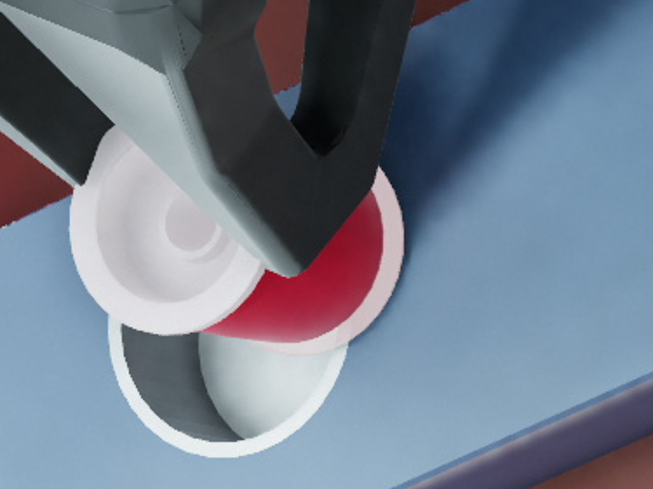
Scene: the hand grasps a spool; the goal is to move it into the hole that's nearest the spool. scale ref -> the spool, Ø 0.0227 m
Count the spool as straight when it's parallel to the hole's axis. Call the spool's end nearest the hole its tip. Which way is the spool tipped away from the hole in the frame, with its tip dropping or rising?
rising
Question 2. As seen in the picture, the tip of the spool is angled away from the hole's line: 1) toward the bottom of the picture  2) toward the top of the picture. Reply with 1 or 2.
2
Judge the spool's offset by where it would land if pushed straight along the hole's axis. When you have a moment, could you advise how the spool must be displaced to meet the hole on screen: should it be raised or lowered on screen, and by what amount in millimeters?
Lowered, 9.1 mm
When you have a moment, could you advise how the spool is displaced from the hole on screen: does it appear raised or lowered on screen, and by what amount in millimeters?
Raised, 9.1 mm
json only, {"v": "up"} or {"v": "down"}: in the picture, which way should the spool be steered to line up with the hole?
{"v": "down"}
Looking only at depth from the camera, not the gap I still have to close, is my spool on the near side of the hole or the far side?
It's on the near side.
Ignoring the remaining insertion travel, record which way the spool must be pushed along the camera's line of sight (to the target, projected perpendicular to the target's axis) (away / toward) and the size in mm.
Away, 7.6 mm
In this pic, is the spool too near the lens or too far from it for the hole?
Too near
